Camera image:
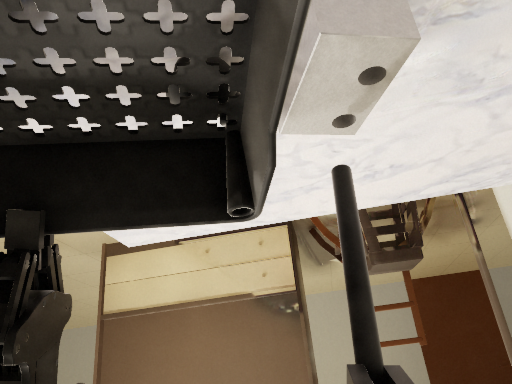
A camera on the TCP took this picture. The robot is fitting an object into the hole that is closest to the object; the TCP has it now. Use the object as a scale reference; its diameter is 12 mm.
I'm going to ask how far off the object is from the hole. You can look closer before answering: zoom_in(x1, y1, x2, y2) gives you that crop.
zoom_in(230, 90, 380, 240)
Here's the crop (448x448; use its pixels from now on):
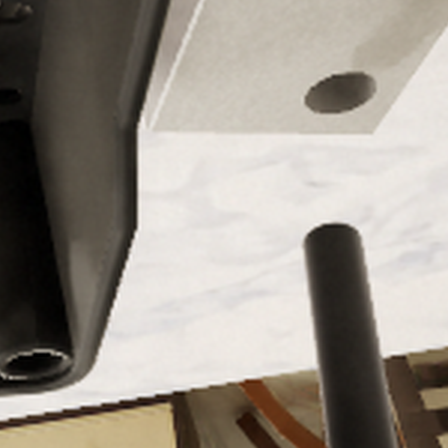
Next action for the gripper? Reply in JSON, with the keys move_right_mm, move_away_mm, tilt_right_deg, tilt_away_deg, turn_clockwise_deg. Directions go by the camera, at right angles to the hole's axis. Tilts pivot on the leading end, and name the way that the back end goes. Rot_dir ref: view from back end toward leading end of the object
{"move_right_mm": 8.4, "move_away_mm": 3.6, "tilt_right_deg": 3, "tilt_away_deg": 14, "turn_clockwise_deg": 0}
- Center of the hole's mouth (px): (340, 93)
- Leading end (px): (331, 240)
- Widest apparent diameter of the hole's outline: 75 px
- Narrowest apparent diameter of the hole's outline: 39 px
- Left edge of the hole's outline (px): (304, 102)
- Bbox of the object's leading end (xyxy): [301, 220, 361, 259]
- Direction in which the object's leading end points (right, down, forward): [0.01, -0.80, 0.60]
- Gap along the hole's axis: 35.5 mm
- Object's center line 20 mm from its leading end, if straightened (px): (351, 330)
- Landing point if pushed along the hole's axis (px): (300, 94)
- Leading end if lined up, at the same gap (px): (374, 238)
